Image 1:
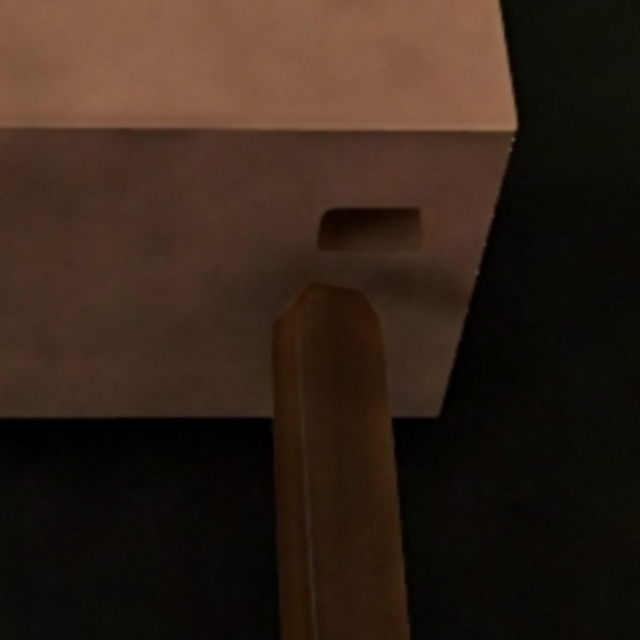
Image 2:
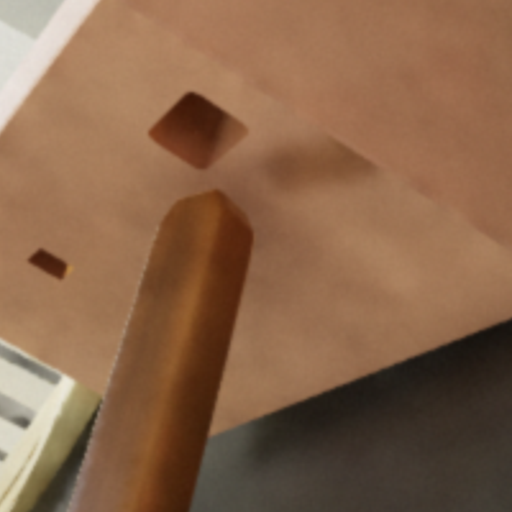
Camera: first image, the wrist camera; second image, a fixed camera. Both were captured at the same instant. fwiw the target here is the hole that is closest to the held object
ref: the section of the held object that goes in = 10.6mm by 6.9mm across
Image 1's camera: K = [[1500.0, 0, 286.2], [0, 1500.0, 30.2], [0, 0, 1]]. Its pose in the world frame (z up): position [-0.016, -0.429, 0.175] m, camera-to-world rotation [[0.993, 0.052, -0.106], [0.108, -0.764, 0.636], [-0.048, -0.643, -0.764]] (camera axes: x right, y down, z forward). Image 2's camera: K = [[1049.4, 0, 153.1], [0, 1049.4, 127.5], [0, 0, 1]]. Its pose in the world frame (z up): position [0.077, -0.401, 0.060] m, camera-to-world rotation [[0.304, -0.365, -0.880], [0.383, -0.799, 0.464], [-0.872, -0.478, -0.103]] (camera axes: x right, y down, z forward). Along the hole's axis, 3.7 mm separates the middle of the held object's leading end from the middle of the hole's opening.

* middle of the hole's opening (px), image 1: (375,230)
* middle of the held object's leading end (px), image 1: (324,294)
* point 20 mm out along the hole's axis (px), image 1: (388,411)
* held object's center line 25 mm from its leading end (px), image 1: (336,538)
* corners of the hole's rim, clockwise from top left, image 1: (320,207), (437,208), (428,251), (315,251)
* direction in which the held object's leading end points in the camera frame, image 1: [-0.03, -0.82, 0.57]
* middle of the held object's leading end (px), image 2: (213,205)
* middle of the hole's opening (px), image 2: (196,132)
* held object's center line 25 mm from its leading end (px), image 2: (156,415)
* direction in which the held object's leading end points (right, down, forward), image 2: [0.26, -0.79, 0.56]
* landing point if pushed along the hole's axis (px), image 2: (223,179)
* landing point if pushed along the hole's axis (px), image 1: (323,262)

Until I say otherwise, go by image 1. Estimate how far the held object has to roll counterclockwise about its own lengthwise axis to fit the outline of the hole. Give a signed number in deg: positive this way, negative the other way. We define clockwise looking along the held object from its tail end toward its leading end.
22

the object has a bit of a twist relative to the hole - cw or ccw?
cw

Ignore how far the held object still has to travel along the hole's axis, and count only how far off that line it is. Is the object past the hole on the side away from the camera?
Yes

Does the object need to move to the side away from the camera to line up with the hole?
No

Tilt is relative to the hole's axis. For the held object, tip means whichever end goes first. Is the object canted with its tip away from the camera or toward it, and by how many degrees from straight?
Tip toward the camera, 5°

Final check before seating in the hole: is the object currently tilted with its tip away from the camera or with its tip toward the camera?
It is tilted with its tip 5° toward the camera.

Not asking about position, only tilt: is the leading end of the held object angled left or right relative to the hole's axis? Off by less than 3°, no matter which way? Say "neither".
neither

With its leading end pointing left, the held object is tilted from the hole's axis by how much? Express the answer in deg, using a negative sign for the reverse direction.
0
